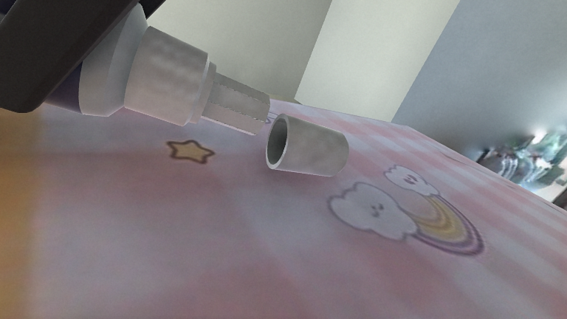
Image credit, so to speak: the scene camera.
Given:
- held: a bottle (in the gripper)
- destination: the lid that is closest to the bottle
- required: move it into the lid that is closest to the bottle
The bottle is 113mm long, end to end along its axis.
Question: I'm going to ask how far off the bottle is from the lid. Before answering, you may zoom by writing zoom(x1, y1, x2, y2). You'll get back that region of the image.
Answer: zoom(70, 0, 300, 230)
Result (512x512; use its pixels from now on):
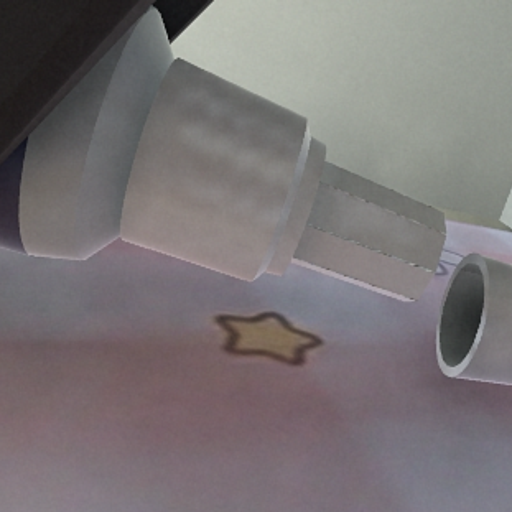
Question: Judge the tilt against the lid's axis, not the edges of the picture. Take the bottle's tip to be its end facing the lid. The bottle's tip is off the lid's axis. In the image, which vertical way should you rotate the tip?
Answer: Up
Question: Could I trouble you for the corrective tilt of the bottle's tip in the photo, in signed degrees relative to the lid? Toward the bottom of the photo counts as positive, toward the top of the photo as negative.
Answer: -6.5°
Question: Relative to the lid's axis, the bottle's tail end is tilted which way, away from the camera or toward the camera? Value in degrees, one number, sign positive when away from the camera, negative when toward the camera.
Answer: -1.6
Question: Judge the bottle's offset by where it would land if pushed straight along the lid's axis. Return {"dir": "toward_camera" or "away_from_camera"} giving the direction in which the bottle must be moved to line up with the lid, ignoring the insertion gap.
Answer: {"dir": "toward_camera"}
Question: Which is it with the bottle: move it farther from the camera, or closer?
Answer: Move it closer to the camera, 2.3 mm.
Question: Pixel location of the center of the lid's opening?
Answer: (460, 314)
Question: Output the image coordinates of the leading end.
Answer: (424, 258)
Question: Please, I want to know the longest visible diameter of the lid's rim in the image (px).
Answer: 107 px
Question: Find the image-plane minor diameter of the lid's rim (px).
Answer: 39 px
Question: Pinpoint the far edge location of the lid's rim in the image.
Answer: (443, 308)
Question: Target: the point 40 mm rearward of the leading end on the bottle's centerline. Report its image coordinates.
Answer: (107, 132)
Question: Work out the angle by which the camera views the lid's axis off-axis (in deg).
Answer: 68.5°
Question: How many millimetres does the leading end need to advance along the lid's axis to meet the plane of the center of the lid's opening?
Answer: 6.5 mm
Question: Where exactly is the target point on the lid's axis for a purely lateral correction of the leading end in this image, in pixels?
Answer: (418, 305)
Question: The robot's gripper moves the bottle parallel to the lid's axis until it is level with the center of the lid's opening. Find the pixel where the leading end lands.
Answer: (465, 268)
